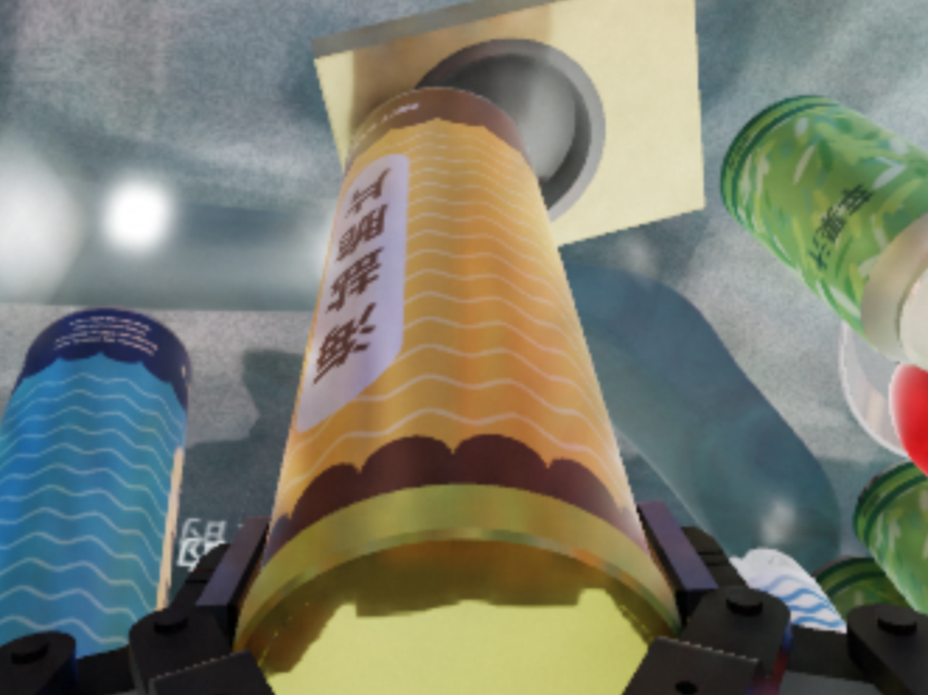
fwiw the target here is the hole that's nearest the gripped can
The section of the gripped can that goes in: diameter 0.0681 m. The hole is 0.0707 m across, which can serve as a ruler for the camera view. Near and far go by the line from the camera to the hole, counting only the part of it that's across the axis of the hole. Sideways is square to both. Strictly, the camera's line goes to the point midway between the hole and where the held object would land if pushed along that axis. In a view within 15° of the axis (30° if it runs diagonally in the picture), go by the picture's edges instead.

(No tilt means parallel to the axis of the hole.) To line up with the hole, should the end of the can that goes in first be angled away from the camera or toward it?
toward
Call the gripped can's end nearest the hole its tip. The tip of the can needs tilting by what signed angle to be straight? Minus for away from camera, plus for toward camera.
+6°
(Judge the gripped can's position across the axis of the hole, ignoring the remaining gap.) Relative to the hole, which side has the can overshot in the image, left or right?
Left
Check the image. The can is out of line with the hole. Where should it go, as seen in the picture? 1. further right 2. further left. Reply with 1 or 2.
1
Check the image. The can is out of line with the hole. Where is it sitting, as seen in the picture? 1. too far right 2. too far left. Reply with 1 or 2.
2
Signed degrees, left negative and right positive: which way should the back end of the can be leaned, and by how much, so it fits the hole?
+8°
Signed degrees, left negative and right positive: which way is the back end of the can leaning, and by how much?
-8°
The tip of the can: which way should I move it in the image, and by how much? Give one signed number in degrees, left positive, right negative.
8°
